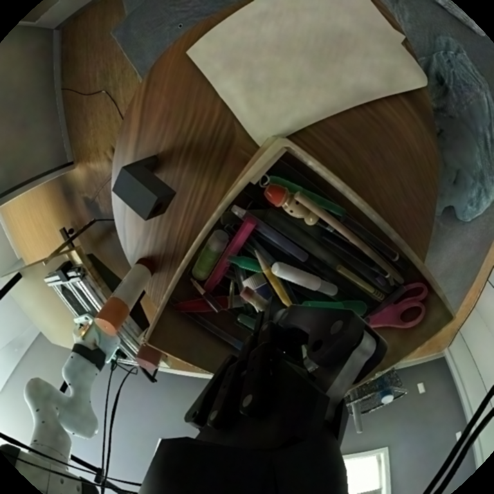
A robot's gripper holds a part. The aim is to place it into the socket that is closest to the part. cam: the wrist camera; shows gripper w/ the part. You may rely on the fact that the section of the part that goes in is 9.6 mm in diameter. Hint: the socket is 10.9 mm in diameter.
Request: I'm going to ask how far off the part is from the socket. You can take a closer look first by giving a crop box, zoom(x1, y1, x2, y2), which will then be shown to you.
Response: zoom(110, 130, 310, 330)
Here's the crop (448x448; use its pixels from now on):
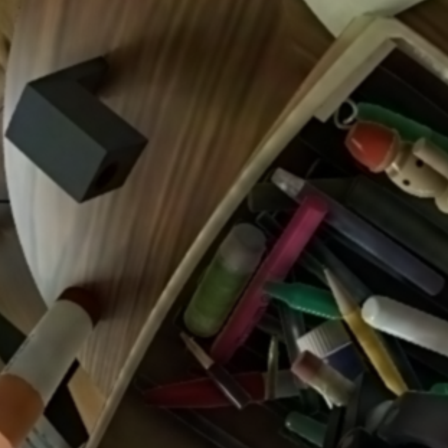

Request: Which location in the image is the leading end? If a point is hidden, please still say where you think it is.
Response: (298, 359)

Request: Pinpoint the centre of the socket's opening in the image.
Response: (106, 176)

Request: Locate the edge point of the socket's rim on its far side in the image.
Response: (110, 180)

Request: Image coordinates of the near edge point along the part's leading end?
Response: (300, 361)

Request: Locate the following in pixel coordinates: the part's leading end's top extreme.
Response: (306, 348)

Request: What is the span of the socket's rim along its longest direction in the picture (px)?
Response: 32 px

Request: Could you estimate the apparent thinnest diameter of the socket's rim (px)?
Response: 11 px

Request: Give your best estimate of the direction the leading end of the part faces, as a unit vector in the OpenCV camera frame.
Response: [-0.78, -0.62, -0.09]

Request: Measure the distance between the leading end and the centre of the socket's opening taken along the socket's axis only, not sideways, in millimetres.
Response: 89.3 mm

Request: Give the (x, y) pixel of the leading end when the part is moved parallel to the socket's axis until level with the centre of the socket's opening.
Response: (94, 193)

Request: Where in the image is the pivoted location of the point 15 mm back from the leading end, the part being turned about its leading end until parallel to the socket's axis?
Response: (333, 385)

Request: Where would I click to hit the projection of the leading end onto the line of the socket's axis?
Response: (312, 343)

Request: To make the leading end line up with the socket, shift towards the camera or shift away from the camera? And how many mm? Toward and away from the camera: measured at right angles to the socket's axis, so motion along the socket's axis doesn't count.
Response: towards, 2.2 mm

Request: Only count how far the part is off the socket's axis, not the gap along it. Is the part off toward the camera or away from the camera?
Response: away from the camera

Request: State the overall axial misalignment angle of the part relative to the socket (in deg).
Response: 1.6°
